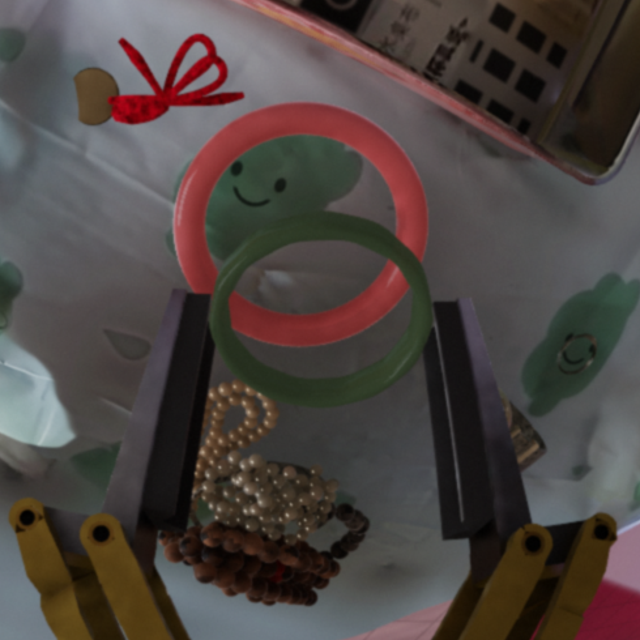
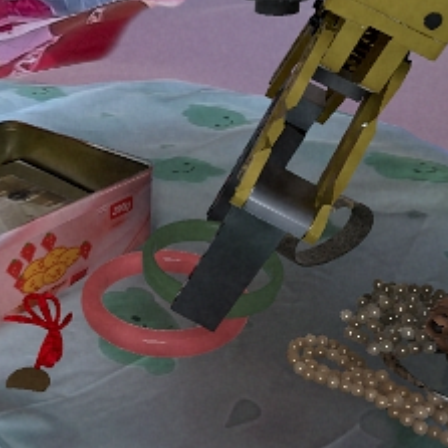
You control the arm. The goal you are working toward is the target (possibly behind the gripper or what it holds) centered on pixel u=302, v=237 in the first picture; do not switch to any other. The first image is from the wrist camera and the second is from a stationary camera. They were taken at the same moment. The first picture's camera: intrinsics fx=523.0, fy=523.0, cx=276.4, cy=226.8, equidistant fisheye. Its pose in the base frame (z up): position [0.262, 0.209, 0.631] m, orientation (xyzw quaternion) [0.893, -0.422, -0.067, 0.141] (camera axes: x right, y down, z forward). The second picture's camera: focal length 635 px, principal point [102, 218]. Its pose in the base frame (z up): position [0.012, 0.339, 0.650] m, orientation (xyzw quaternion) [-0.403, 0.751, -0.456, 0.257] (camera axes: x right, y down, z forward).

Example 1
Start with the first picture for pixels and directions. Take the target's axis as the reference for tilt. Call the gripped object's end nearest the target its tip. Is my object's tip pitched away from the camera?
No.
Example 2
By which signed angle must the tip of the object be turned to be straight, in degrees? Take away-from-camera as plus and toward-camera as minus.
+6.6°
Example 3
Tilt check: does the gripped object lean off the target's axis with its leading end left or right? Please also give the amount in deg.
3.4 degrees right
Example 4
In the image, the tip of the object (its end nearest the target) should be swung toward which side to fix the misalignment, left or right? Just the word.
left
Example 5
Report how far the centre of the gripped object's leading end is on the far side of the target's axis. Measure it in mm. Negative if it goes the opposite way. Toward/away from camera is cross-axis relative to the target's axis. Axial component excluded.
21.9
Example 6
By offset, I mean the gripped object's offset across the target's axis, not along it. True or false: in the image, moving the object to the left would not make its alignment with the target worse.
True
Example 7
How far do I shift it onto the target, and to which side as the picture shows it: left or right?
2.3 mm to the left
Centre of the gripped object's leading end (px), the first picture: [320, 307]
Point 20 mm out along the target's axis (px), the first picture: [305, 260]
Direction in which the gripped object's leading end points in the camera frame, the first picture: [0.04, -0.42, 0.91]
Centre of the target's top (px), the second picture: [164, 287]
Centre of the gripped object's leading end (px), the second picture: [209, 275]
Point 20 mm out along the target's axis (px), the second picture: [165, 253]
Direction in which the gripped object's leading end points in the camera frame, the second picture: [-0.09, 0.85, 0.52]
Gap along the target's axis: 7.4 mm
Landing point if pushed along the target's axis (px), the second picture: [208, 288]
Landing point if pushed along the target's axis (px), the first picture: [319, 297]
